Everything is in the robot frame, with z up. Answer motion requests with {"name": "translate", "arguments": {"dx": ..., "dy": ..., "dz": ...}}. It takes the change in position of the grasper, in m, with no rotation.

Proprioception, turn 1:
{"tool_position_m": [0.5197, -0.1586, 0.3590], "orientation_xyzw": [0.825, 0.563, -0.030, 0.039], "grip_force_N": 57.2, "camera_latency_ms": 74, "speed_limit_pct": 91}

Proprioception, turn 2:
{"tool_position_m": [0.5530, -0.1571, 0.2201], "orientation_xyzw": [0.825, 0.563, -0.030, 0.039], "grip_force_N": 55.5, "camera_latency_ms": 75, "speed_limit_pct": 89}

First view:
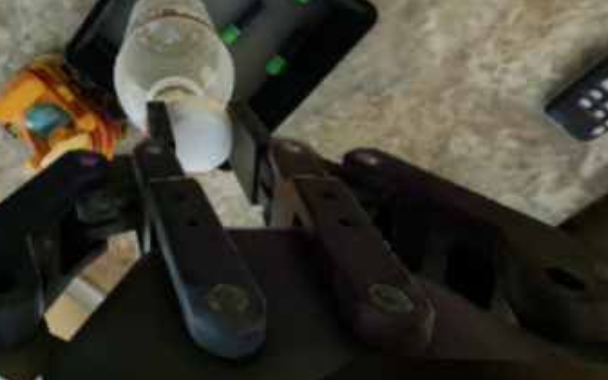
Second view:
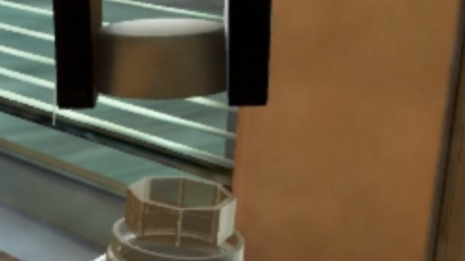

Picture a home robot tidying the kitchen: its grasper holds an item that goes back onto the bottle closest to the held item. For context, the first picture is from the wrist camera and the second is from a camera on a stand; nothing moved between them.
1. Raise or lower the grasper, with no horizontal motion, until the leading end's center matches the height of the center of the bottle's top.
{"name": "translate", "arguments": {"dx": 0.0000, "dy": 0.0000, "dz": -0.0234}}
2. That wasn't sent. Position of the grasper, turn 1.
[0.5197, -0.1586, 0.3590]
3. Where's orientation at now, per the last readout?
[0.825, 0.563, -0.030, 0.039]
